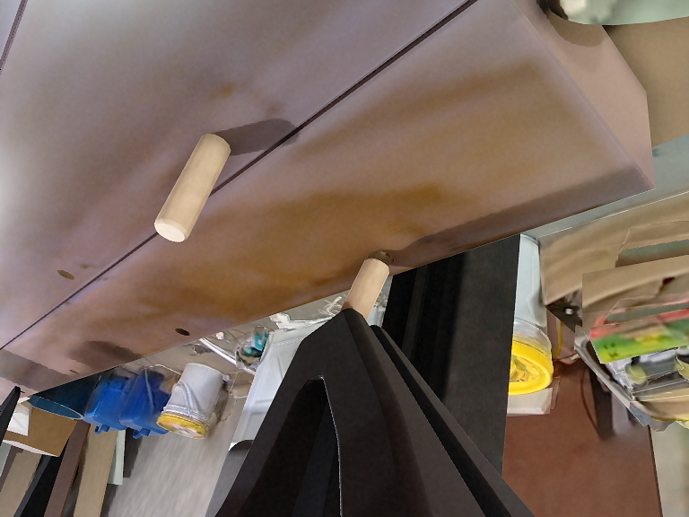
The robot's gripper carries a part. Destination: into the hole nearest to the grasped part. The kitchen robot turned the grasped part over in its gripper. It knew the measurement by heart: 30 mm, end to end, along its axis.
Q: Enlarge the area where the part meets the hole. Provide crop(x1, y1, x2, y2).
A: crop(340, 220, 440, 320)
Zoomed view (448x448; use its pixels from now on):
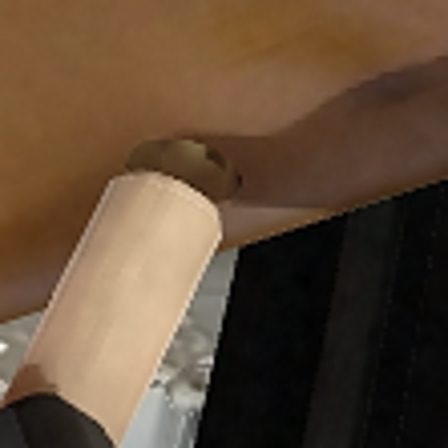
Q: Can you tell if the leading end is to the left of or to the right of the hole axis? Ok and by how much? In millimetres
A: left, 0.3 mm
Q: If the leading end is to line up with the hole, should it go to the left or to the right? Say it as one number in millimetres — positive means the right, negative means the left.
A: 0.3
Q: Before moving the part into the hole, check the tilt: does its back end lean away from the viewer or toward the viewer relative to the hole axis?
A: away
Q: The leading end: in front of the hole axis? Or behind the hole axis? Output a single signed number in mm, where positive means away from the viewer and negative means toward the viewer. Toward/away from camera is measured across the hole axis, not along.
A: -0.4
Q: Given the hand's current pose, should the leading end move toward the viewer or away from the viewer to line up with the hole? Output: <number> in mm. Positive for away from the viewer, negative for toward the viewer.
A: 0.4
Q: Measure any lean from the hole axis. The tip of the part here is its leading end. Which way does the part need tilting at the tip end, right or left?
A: Left
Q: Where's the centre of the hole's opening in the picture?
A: [184, 172]
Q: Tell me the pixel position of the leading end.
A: [172, 195]
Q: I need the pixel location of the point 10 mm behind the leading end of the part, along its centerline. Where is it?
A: [79, 385]
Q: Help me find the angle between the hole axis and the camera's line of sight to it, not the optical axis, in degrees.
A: 57 deg
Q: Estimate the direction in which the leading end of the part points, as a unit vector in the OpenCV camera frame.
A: [0.43, -0.85, 0.29]
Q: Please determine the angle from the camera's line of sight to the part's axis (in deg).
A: 72 deg
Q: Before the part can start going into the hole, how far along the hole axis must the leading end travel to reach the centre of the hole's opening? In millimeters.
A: 1.7 mm
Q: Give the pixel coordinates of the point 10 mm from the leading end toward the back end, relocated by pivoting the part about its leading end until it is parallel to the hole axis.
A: [125, 381]
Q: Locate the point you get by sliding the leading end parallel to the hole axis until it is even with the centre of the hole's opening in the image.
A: [179, 166]
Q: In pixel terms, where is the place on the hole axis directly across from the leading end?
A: [177, 201]
